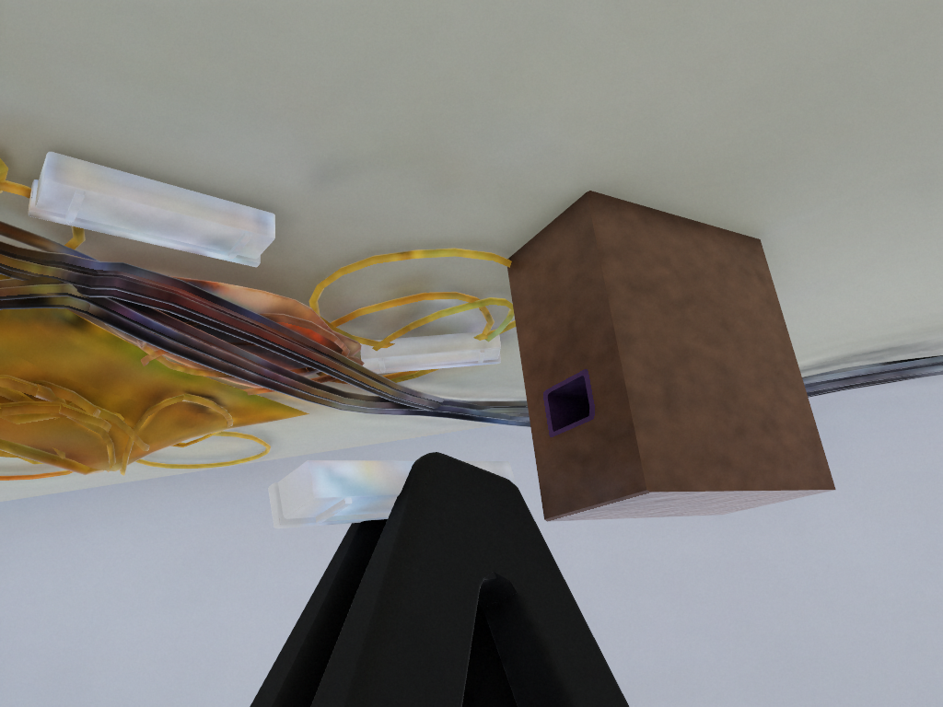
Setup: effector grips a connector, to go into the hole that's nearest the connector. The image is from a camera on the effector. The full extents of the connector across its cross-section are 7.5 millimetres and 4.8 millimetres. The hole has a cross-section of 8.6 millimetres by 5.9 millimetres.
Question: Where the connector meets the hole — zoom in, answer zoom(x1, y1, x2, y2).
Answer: zoom(270, 320, 650, 700)
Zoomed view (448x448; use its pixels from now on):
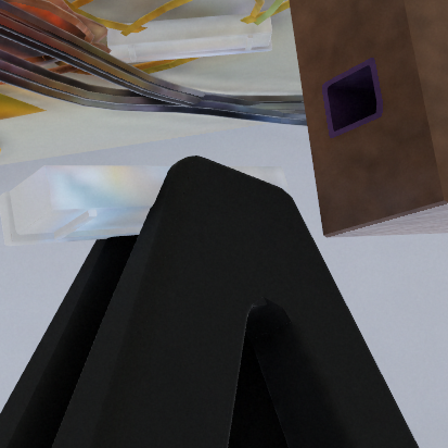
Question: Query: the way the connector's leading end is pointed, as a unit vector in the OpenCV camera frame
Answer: [0.71, 0.11, 0.70]
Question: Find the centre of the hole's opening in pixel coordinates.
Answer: (351, 98)
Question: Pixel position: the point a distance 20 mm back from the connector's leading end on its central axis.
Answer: (129, 202)
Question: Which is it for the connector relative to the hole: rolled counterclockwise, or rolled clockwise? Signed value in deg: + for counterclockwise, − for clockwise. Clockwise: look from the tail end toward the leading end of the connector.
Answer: 9
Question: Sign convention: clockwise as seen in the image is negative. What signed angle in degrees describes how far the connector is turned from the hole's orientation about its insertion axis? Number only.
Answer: 9
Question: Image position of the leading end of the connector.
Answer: (269, 197)
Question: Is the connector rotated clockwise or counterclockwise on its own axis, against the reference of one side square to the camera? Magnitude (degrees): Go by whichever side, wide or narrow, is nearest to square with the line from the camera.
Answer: Counterclockwise, 19°
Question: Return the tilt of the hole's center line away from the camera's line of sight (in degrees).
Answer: 51°
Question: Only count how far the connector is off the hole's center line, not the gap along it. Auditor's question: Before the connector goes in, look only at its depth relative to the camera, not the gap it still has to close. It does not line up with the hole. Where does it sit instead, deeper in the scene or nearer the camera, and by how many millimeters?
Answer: Deeper in the scene, 1.7 mm
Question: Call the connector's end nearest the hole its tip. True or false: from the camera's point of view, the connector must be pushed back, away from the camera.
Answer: False
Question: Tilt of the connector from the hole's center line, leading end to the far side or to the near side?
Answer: Far side
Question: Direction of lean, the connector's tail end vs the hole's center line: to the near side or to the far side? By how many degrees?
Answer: Near side, 14°
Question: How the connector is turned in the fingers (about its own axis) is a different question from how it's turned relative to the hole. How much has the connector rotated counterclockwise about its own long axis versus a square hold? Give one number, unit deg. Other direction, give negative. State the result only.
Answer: -1
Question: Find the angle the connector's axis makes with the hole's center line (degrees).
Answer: 14°
